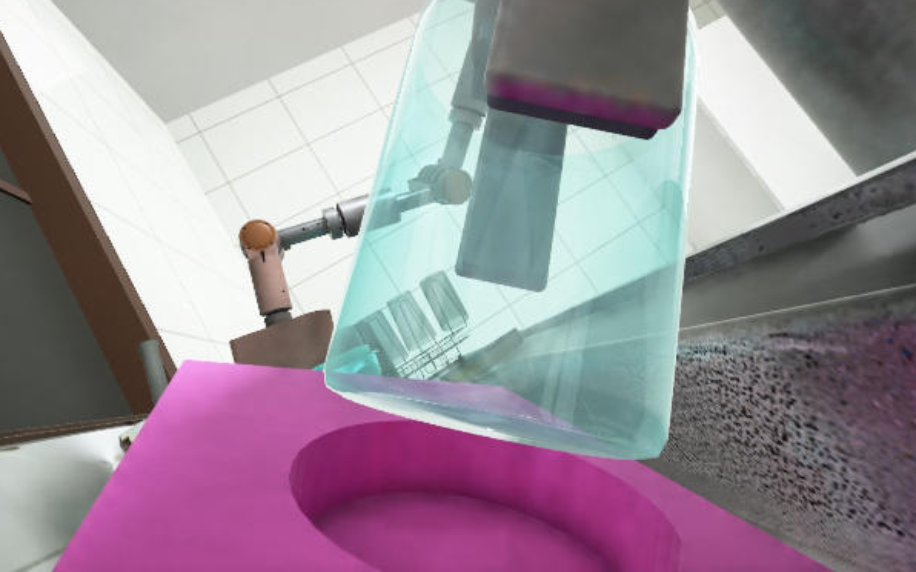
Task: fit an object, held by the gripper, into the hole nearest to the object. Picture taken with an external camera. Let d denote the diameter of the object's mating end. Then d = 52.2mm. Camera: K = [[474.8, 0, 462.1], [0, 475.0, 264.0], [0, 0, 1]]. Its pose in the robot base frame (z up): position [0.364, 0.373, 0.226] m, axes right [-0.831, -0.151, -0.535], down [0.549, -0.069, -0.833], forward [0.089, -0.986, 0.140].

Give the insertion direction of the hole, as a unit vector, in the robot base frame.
[0.68, 0.00, -0.73]

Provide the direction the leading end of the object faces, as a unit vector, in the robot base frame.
[0.63, 0.33, -0.70]

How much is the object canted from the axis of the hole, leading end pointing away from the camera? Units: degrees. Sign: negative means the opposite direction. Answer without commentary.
-20

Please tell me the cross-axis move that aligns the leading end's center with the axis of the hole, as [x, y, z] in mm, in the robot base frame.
[-0.7, -3.2, -0.7]

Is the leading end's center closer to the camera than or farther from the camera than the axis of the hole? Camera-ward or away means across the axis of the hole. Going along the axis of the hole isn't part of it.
Closer

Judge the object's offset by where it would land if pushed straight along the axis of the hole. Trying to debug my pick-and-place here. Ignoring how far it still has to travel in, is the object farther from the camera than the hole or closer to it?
Closer

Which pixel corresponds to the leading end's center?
(484, 428)

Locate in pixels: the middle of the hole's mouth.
(482, 482)

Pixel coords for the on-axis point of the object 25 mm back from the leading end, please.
(511, 277)

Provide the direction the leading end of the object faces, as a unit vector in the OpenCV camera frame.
[-0.20, 0.91, -0.37]

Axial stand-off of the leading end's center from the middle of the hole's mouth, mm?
9.2 mm

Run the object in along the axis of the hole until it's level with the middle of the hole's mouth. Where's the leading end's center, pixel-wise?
(473, 488)

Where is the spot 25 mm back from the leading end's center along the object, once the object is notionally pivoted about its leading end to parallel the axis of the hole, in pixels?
(512, 266)
